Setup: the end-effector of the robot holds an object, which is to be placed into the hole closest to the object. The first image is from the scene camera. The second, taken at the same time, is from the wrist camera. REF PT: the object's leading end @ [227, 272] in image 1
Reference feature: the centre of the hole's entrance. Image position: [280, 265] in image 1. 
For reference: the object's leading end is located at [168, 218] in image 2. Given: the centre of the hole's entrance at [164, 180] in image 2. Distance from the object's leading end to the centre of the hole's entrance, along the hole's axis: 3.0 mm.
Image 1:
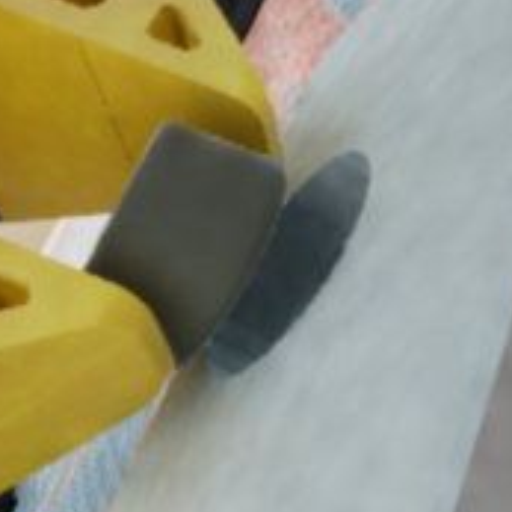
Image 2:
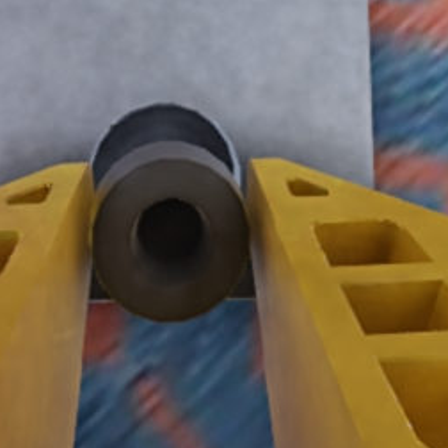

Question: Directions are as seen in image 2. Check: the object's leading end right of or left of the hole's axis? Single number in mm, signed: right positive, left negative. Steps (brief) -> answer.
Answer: Leading end at [168, 218], hole at [164, 180]
Gap along the axis ≈ 3.0 mm
Pushed straight in, it lands at [167, 216]
Its miss has a component of 3.5 px right
Scale that way ≈ 5.89 px/mm
Offset = 3.5 / 5.89 = 0.6 mm
Final answer: 0.6

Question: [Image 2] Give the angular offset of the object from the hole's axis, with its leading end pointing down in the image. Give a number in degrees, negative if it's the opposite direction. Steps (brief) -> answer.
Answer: Leading end at [168, 218]
10 mm back along its center line: [171, 234]
If it were straight, that would be at [170, 229]
The difference has a component of 5.1 px down in the image
At about 7.02 px/mm, that's 5.1 / 7.02 = 0.7 mm
Its back end leans asin(0.7 / 10) = 4° that way, so its leading end points up in the image
Final answer: -4

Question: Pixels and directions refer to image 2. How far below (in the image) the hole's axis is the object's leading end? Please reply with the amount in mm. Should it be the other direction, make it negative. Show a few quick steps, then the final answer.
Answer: Leading end at [168, 218], hole at [164, 180]
Gap along the axis ≈ 3.0 mm
Pushed straight in, it lands at [167, 216]
Its miss has a component of 35.3 px down in the image
Scale that way ≈ 6.1 px/mm
Offset = 35.3 / 6.1 = 5.8 mm
Final answer: 5.8
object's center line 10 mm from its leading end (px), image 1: [145, 229]
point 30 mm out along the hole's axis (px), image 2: [170, 205]
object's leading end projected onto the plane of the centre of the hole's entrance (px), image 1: [251, 285]

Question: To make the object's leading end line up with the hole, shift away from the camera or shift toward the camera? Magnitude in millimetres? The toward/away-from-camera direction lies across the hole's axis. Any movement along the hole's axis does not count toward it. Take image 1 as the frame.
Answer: toward, 4.8 mm

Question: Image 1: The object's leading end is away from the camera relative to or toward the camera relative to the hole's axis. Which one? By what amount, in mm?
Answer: away, 4.8 mm
